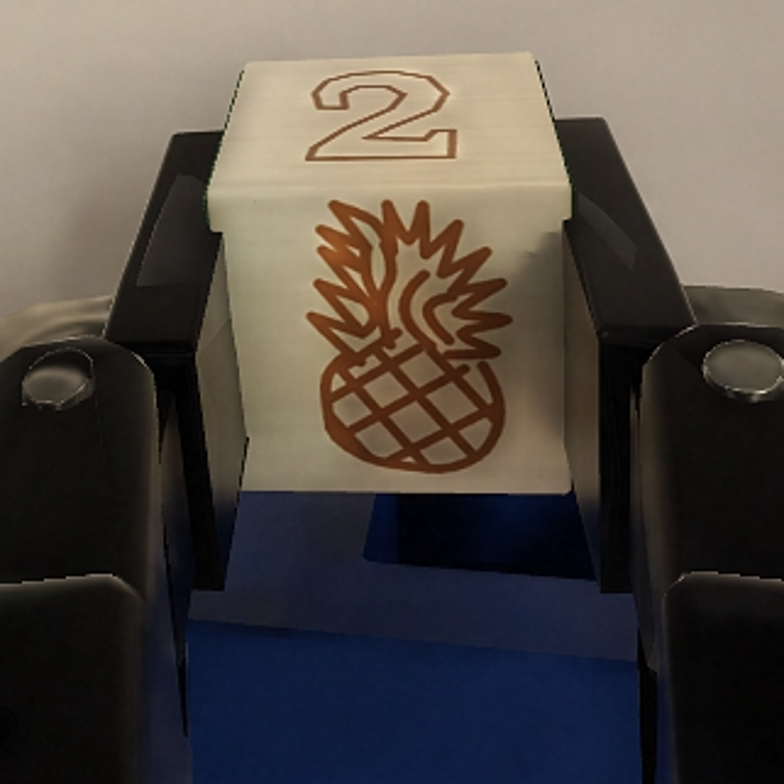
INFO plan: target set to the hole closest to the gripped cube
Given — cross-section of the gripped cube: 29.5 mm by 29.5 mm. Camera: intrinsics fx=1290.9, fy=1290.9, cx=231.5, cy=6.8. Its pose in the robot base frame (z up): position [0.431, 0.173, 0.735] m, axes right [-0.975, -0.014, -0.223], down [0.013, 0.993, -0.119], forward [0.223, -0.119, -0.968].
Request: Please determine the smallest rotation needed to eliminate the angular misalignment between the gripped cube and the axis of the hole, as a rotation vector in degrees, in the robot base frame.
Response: [10, 0, 0]
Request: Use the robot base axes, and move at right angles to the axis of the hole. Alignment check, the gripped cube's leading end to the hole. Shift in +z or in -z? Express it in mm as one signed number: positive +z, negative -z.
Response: -3.5
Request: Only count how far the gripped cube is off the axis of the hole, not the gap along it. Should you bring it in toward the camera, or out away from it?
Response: Out away from it
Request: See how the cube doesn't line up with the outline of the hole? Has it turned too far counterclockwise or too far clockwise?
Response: counterclockwise
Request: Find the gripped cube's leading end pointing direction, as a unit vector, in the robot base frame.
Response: [0.00, 0.90, -0.43]
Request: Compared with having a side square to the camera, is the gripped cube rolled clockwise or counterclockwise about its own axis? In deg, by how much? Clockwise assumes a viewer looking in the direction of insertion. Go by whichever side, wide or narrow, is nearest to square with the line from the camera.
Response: Clockwise, 1°
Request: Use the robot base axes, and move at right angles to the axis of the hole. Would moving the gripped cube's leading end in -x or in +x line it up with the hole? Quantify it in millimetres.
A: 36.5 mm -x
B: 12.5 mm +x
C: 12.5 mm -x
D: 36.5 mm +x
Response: C
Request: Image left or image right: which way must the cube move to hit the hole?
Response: Image right
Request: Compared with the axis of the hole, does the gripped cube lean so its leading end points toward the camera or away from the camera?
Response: Away
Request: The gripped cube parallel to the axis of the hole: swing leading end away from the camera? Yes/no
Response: No
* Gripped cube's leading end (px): (399, 393)
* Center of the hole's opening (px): (533, 487)
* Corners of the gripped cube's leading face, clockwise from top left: (263, 311), (539, 309), (575, 498), (231, 494)
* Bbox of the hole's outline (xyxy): [361, 409, 718, 591]
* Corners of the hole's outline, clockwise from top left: (394, 409), (677, 425), (718, 591), (361, 561)
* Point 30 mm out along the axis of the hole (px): (529, 193)
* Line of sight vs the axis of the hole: 61°
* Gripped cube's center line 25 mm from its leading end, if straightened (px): (392, 142)
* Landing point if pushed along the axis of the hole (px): (402, 497)
